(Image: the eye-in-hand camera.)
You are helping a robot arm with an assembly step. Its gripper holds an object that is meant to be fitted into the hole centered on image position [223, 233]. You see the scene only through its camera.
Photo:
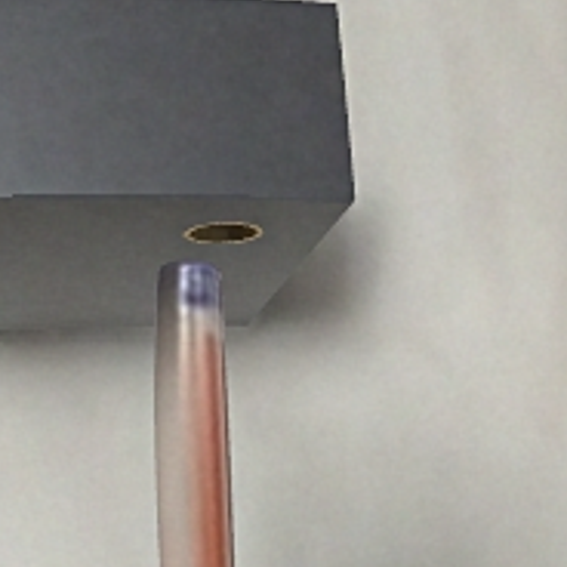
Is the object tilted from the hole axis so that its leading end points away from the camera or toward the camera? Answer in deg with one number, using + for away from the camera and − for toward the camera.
10
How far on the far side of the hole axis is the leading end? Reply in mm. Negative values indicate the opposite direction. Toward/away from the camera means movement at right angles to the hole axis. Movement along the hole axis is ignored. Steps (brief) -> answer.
Leading end at (188, 272), hole at (223, 233)
Gap along the axis ≈ 11.4 mm
Pushed straight in, it lands at (186, 199)
Its miss has a component of 35.0 px toward the camera
Scale that way ≈ 2.05 px/mm
Offset = 35.0 / 2.05 = 17.1 mm
Final answer: -17.1
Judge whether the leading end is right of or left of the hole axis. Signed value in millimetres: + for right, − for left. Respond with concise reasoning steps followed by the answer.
Leading end at (188, 272), hole at (223, 233)
Gap along the axis ≈ 11.4 mm
Pushed straight in, it lands at (186, 199)
Its miss has a component of 35.5 px left
Scale that way ≈ 6.28 px/mm
Offset = 35.5 / 6.28 = 5.7 mm
Final answer: -5.7
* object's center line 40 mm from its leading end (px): (197, 544)
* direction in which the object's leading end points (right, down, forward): [-0.04, -0.97, 0.26]
